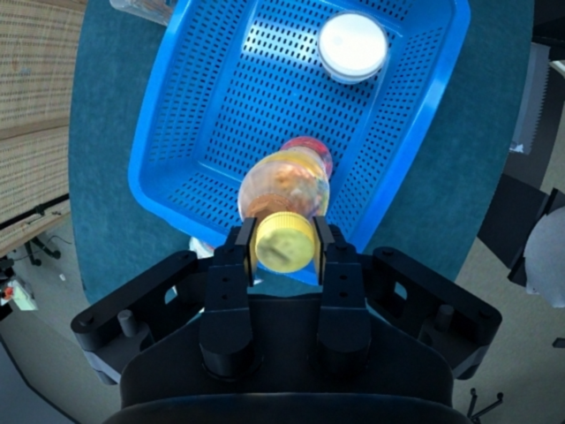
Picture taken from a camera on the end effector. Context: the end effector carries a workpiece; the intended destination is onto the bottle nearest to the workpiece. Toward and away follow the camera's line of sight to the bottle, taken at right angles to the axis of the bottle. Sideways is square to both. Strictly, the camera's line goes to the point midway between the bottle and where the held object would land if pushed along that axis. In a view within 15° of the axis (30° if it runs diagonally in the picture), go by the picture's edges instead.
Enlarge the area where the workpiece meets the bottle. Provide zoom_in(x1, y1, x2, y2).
zoom_in(180, 170, 340, 330)
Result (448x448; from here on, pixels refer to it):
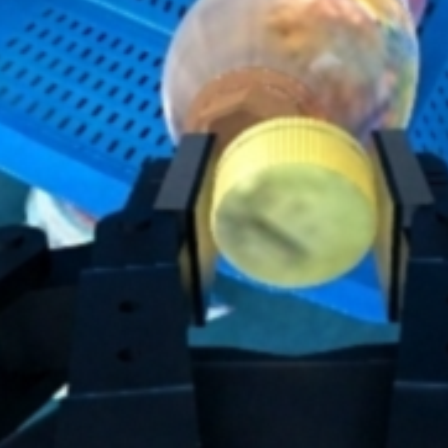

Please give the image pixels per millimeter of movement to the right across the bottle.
5.0

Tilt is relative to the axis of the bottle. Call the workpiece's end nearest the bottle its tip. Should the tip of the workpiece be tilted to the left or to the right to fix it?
The tip should be tilted to the right.

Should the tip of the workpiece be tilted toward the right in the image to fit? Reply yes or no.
yes

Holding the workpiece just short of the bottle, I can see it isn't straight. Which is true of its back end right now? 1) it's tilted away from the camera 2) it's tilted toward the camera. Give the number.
1

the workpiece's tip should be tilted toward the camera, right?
no

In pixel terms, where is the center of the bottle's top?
(244, 161)

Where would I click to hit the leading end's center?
(294, 185)

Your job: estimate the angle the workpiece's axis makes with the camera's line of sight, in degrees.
35 degrees

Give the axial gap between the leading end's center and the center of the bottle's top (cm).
0.6 cm

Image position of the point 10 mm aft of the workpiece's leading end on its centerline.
(295, 216)

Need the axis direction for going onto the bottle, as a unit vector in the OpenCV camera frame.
[0.16, -0.34, 0.93]

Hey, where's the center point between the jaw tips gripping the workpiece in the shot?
(294, 189)

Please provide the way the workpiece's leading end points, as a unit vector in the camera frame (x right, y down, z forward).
[-0.01, -0.50, 0.86]

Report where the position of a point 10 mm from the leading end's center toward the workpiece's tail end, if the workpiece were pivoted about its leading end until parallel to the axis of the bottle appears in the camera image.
(286, 207)

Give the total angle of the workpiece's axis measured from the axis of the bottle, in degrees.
14 degrees
